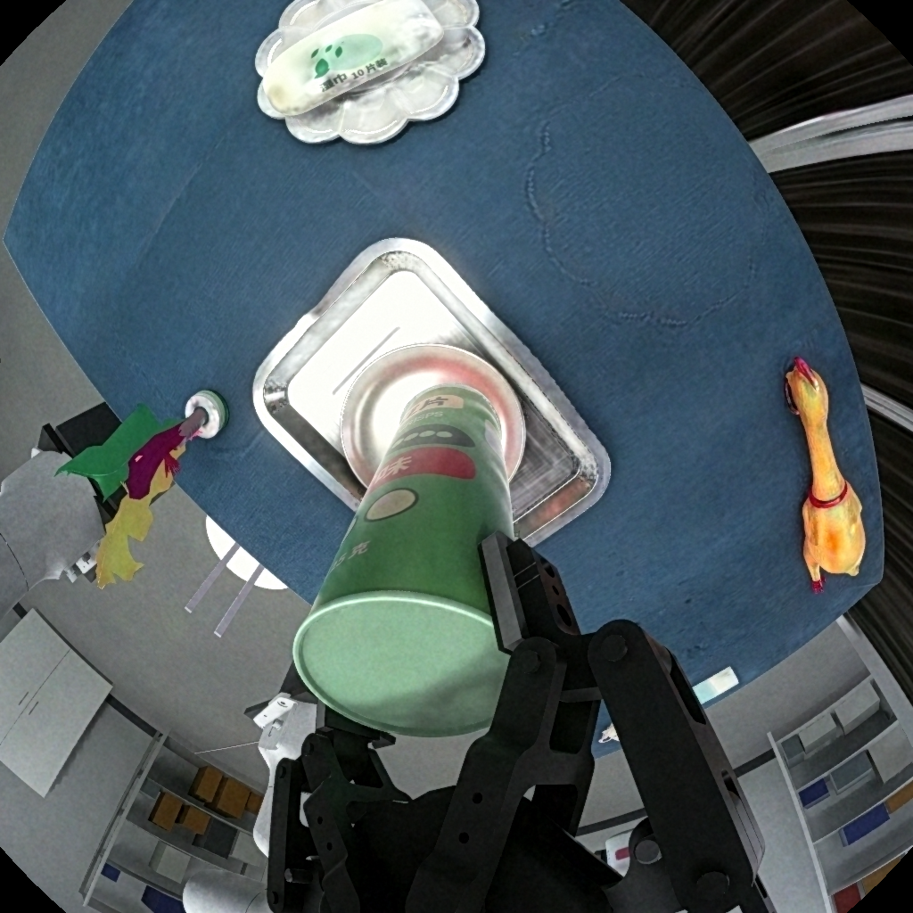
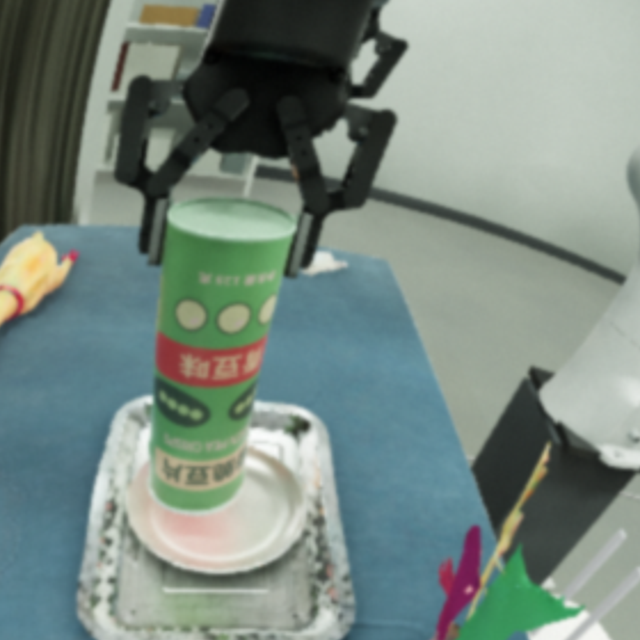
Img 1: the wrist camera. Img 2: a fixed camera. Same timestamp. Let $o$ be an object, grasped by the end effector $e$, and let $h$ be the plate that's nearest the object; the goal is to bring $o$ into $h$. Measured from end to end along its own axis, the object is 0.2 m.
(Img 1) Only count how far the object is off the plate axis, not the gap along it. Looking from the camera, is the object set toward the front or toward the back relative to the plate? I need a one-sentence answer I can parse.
It is set toward the front.

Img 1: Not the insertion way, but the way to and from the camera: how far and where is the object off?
13 mm too close to the camera

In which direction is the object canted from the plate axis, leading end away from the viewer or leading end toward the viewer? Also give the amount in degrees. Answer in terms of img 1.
Away, 1°

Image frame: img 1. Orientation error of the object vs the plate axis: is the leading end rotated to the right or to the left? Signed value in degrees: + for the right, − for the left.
-1
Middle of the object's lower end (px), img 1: [450, 432]
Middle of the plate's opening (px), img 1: [430, 437]
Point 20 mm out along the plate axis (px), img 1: [426, 448]
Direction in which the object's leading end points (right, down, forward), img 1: [0.04, -0.40, 0.91]
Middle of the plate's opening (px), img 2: [217, 498]
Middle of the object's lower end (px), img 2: [195, 482]
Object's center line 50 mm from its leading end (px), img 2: [200, 428]
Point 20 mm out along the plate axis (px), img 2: [220, 478]
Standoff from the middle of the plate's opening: 11 mm
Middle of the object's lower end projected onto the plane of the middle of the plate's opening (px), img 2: [194, 493]
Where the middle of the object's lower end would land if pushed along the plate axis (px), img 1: [451, 426]

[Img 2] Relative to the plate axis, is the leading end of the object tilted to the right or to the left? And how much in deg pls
Right, 1°

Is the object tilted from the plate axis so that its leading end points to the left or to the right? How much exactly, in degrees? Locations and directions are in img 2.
Right, 1°
